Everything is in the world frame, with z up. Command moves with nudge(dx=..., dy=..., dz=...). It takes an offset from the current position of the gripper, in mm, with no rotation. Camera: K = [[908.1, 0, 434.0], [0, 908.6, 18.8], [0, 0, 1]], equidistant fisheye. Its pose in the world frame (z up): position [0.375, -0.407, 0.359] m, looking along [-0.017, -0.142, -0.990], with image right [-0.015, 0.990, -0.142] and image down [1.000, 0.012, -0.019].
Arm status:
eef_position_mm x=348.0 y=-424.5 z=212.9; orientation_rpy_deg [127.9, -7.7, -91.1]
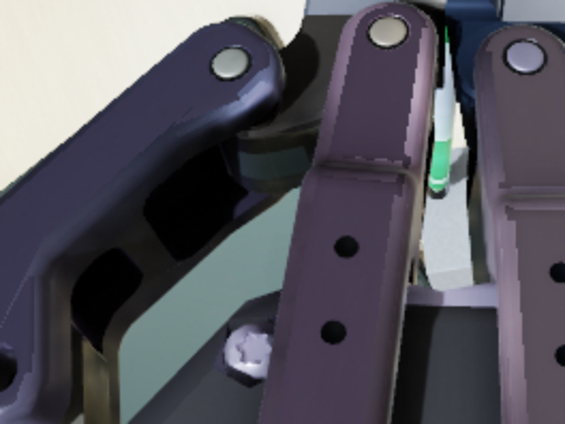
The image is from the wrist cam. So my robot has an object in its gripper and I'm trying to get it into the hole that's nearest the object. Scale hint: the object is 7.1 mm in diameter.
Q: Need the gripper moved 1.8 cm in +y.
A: nudge(dx=0.0, dy=18.0, dz=0.0)
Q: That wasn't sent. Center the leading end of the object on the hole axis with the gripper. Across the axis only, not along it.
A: nudge(dx=-1.6, dy=-0.2, dz=-1.0)
